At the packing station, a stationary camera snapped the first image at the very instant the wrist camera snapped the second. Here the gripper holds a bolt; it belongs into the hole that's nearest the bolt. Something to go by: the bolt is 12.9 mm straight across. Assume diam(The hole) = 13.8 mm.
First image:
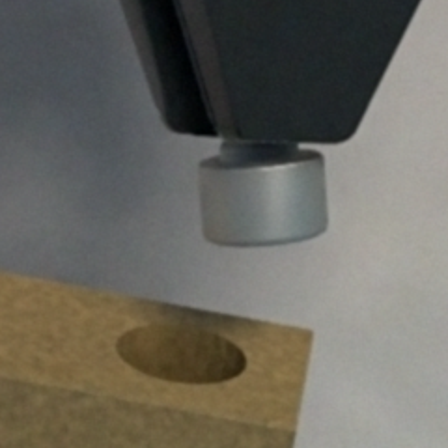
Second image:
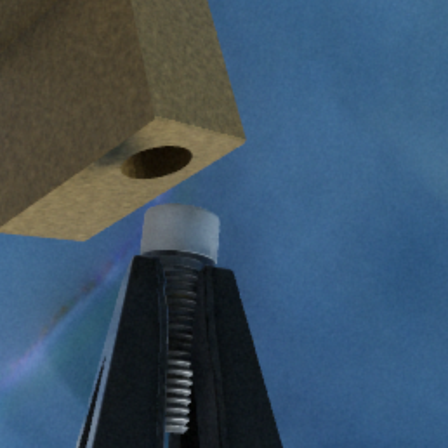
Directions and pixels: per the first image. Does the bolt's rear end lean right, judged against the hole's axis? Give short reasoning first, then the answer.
Leading end at (266, 236)
10 mm back along its center line: (258, 137)
If it were straight, that would be at (281, 142)
The difference has a component of 24.0 px left
At about 10.01 px/mm, that's 24.0 / 10.01 = 2.4 mm
Its rear end leans asin(2.4 / 10) = 14° that way, so its leading end points right
Final answer: No
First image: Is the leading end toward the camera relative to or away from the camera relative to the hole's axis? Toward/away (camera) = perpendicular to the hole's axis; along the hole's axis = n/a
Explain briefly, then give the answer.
The first image: leading end at (266, 236), hole at (181, 353)
The second image: leading end at (182, 214), hole at (156, 163)
Let g be the gap along the axis, d the offset away from the first image's camera, and s the offset to the right in the first image
s ≈ 6.7 mm
In the first image it looks 13.1 mm out along the axis: 0.9 g + 0.43 d - 0.01 s = 13.1
In the second image it looks 2.7 mm across the axis (right is positive): -0.73 d + 0.69 s = 2.7
Solving: g = 13.4 mm, d = 2.6 mm
Final answer: Away
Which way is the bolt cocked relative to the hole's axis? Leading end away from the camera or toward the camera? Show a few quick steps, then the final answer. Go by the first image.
If it were straight, the bolt would be seen about 69° from end-on
It's seen about 80° from end-on
Its rear end leans 80 - 69 = 11° away from the camera, so its leading end points toward the camera
Final answer: Toward
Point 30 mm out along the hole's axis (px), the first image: (222, 73)
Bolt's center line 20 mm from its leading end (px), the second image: (170, 338)
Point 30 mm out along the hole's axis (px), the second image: (189, 325)
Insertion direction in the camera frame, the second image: [-0.21, -0.81, 0.55]
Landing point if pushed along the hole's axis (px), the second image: (167, 145)
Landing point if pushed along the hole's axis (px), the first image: (246, 352)
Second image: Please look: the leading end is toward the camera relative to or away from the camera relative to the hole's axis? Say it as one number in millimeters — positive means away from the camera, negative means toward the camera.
-6.7
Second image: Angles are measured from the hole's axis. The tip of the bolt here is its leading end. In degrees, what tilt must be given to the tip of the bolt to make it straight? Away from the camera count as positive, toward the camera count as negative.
+3°
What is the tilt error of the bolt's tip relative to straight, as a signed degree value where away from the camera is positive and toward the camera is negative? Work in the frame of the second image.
-3°
